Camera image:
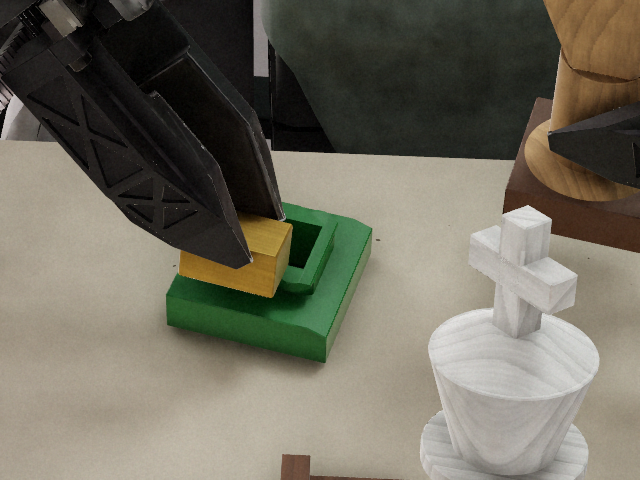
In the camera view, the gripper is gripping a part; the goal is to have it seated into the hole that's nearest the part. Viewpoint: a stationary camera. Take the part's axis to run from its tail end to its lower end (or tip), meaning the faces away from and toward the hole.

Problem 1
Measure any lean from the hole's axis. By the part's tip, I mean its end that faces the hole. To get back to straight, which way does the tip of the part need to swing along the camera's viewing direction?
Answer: Away from the camera
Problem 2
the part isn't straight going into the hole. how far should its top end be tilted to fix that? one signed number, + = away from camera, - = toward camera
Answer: -6°
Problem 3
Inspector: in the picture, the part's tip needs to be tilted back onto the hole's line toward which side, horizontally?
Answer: Right
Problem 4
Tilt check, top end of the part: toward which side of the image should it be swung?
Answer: Left
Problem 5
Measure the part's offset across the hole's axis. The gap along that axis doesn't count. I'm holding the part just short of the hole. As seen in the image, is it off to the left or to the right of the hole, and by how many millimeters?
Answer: To the left, 8.3 mm
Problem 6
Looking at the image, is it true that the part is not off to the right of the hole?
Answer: Yes
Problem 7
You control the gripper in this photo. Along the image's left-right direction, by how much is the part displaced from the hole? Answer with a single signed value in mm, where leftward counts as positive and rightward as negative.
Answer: +8.3 mm
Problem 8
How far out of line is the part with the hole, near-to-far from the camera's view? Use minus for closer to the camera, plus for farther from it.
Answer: -15.7 mm
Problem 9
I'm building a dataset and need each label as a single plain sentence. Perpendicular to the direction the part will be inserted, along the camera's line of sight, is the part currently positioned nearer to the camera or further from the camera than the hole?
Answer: It is positioned nearer to the camera.
